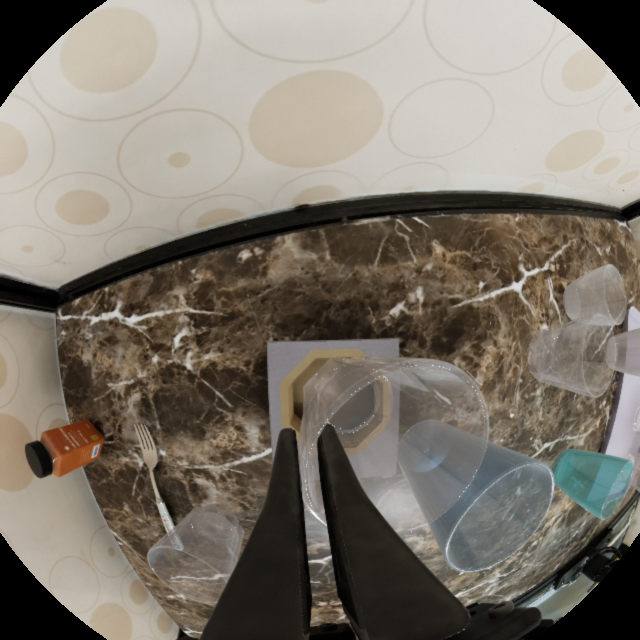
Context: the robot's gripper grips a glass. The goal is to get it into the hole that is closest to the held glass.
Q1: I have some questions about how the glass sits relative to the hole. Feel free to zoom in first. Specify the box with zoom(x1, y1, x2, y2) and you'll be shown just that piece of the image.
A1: zoom(230, 290, 430, 490)
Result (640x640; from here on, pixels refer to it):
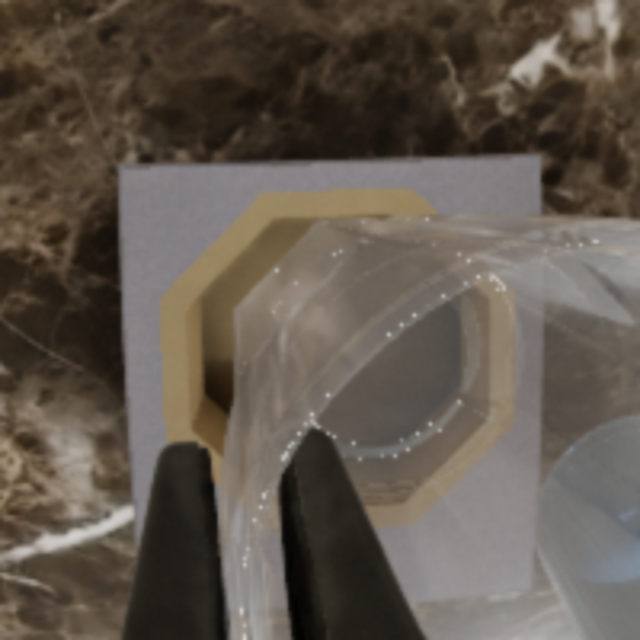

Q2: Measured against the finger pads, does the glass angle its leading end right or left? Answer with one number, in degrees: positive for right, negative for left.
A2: -4

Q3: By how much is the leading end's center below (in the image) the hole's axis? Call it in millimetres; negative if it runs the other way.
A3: -3.6

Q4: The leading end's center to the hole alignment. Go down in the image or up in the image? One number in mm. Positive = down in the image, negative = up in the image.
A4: 3.6

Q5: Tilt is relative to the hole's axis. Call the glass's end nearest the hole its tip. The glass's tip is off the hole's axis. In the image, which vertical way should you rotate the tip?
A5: Down

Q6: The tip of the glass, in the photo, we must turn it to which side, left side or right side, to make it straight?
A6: right

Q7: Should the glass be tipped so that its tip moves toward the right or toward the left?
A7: Its tip should move toward the right.
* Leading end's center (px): (377, 357)
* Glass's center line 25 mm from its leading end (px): (412, 395)
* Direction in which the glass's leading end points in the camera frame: [-0.16, 0.01, 0.99]

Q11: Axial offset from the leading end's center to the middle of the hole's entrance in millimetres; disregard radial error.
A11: Unclear from nearly end-on: roughly 1 to 21 mm. A look from the side would help.
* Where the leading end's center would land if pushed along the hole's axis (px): (374, 351)
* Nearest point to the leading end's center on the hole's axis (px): (343, 374)
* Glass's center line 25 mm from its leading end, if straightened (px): (392, 386)
